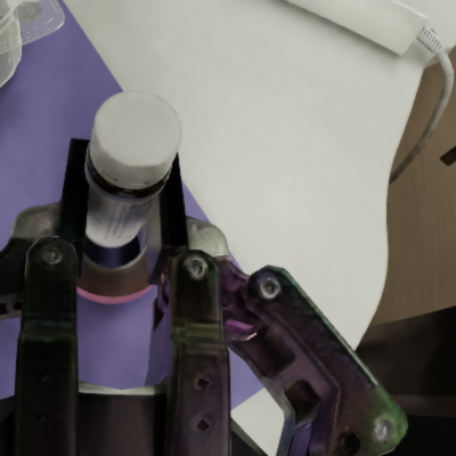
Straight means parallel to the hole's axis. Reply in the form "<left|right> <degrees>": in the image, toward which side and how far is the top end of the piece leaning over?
right 4
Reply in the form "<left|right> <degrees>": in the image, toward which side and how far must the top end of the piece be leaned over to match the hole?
left 4
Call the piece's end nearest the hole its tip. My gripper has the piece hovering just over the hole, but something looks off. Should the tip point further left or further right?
Further right.
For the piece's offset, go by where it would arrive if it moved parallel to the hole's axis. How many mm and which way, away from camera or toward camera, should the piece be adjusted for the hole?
5 mm toward the camera.
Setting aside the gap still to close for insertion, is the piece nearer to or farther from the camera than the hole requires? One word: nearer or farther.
farther
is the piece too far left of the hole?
yes
